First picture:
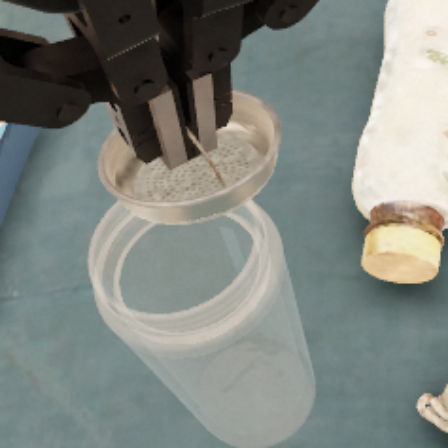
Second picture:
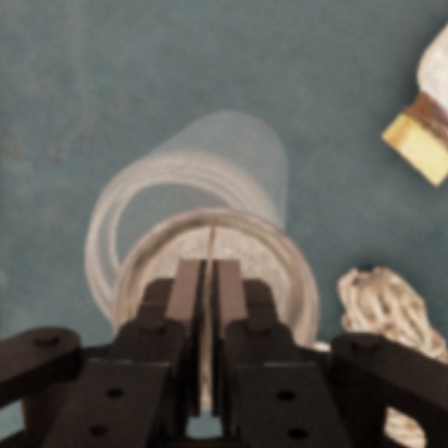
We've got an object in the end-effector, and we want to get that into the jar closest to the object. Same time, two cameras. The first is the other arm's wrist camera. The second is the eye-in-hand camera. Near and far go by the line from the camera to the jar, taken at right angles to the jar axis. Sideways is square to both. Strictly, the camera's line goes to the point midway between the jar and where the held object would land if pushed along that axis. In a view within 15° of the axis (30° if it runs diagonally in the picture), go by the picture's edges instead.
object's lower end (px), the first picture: (197,175)
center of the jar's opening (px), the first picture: (172,241)
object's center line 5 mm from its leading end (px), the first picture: (194,164)
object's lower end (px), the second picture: (215,300)
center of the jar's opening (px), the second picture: (173,267)
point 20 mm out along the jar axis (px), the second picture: (161,290)
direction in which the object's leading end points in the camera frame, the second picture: [-0.01, -0.07, 1.00]
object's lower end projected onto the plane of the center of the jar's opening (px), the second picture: (225,268)
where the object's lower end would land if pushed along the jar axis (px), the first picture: (214,215)
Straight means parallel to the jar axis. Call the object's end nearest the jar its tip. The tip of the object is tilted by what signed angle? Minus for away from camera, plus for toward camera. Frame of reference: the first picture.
+10°
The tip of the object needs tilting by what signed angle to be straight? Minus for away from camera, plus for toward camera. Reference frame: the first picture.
-10°
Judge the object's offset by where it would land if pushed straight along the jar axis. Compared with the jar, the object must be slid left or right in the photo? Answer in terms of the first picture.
Left
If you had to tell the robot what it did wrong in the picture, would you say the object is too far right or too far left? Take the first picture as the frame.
I'd say it's too far right.
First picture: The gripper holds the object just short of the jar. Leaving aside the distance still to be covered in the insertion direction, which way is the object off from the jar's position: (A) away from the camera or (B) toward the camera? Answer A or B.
A
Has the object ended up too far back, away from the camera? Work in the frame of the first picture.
Yes
